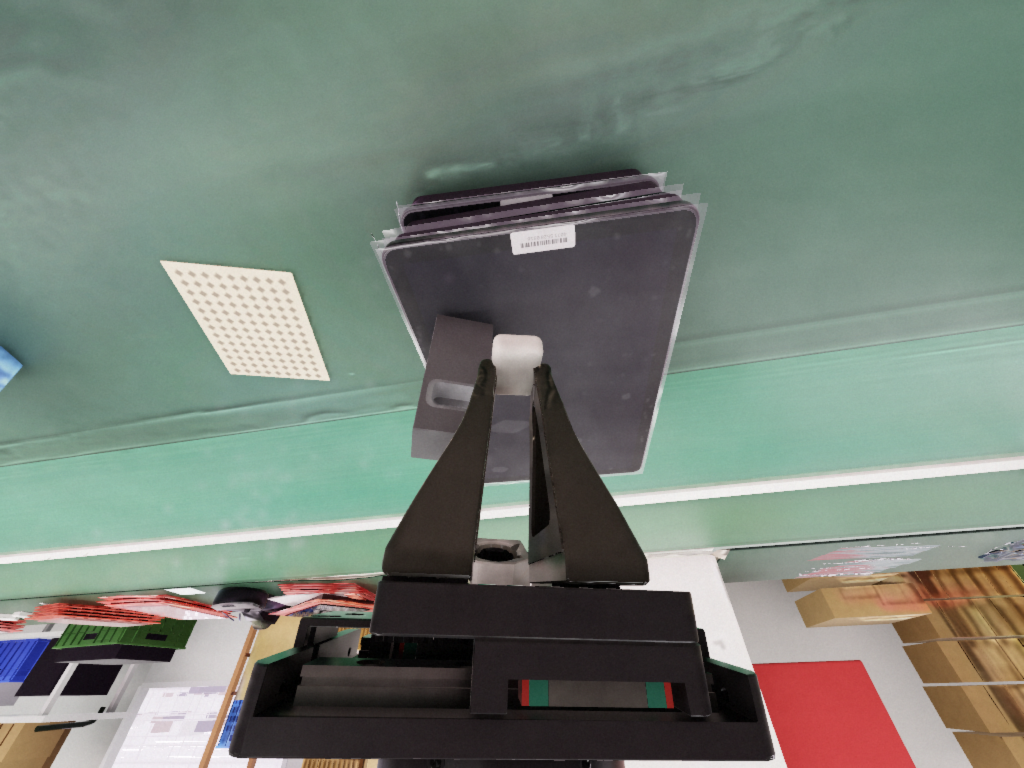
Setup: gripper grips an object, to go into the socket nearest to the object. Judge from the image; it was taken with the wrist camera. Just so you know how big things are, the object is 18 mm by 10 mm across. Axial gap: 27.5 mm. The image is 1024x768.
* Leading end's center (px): (511, 388)
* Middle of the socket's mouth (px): (455, 395)
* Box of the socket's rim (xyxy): [431, 382, 478, 409]
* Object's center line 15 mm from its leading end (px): (515, 362)
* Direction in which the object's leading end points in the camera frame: [-0.10, 0.66, 0.75]
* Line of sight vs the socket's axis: 38.4°
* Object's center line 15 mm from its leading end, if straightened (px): (521, 363)
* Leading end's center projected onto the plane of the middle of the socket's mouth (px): (497, 425)
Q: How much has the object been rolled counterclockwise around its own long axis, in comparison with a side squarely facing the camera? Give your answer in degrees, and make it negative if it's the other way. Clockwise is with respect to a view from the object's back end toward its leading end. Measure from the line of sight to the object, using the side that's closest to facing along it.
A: 8.5
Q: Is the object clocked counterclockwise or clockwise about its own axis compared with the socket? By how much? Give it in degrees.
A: Counterclockwise, 2.1°
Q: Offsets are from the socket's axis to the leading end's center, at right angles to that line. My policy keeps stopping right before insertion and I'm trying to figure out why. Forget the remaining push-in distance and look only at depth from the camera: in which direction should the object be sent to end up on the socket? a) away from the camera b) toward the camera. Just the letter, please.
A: a
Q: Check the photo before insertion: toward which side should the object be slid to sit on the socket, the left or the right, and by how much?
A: The left, 23 mm
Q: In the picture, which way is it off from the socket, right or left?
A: right
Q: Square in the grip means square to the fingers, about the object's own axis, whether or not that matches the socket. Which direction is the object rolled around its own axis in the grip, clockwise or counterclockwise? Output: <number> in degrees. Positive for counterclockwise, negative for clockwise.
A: 2.8
